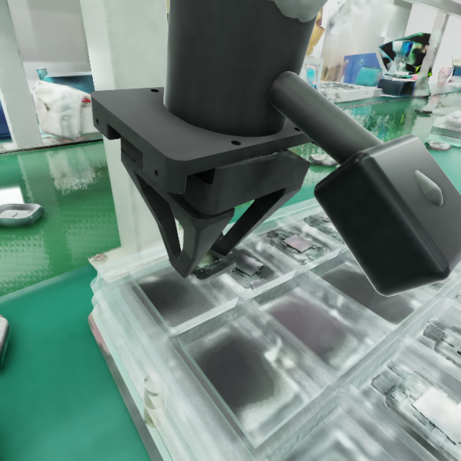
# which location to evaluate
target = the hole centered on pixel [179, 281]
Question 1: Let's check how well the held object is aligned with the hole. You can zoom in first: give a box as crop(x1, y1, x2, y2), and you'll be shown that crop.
crop(90, 181, 370, 461)
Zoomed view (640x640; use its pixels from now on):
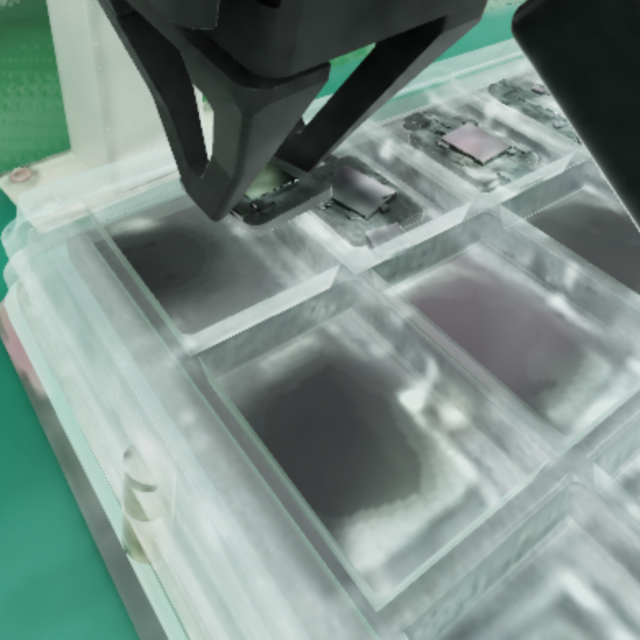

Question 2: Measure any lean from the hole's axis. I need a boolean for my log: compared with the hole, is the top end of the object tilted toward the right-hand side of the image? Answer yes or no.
no

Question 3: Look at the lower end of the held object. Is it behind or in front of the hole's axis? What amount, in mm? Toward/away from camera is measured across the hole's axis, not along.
11.1 mm behind

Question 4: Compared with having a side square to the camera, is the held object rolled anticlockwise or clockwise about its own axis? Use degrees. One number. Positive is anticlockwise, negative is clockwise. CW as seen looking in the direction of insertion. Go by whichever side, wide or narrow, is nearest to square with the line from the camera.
35

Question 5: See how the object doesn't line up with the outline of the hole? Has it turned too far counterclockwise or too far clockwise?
counterclockwise

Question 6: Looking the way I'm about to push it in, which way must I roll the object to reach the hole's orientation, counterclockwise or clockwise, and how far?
Clockwise, 6°.

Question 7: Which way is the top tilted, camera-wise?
Away from the camera.

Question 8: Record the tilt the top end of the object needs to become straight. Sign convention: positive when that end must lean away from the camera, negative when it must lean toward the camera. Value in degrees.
-5°
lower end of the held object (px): [255, 191]
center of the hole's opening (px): [204, 229]
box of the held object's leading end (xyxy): [177, 153, 336, 239]
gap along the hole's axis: 4.0 mm
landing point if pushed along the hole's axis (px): [255, 202]
